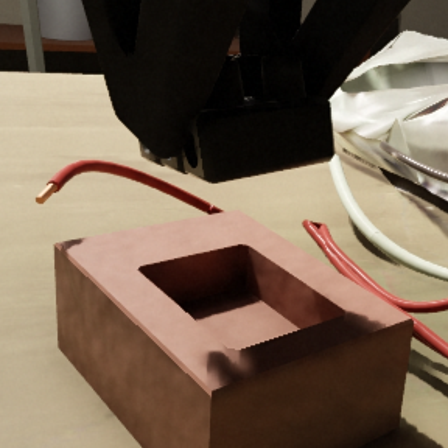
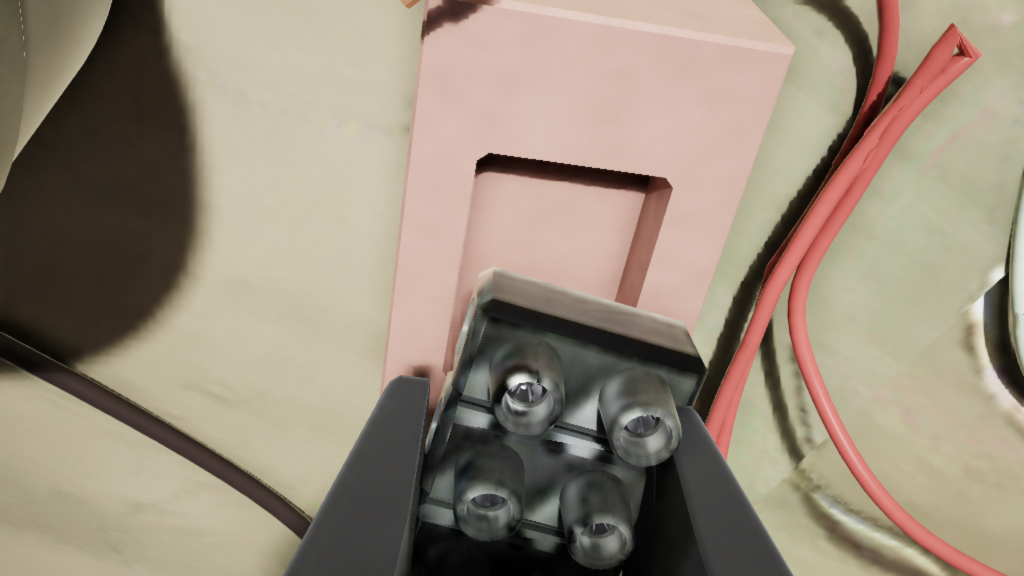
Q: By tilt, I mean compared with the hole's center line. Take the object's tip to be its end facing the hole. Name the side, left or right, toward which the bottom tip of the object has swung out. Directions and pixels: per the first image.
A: right
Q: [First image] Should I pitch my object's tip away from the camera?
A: Yes.
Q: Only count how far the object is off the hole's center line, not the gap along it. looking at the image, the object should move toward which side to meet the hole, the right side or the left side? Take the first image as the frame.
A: the right side
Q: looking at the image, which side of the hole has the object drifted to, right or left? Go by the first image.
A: left
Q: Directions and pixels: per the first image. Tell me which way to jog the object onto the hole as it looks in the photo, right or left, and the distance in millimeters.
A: Right, 1.8 millimeters
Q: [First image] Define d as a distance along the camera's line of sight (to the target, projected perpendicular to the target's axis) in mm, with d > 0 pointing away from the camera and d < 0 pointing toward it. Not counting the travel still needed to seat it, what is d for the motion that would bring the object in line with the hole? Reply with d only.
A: 2.6
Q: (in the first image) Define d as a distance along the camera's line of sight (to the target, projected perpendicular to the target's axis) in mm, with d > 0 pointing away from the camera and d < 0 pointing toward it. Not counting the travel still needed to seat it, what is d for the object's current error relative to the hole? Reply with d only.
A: -2.6
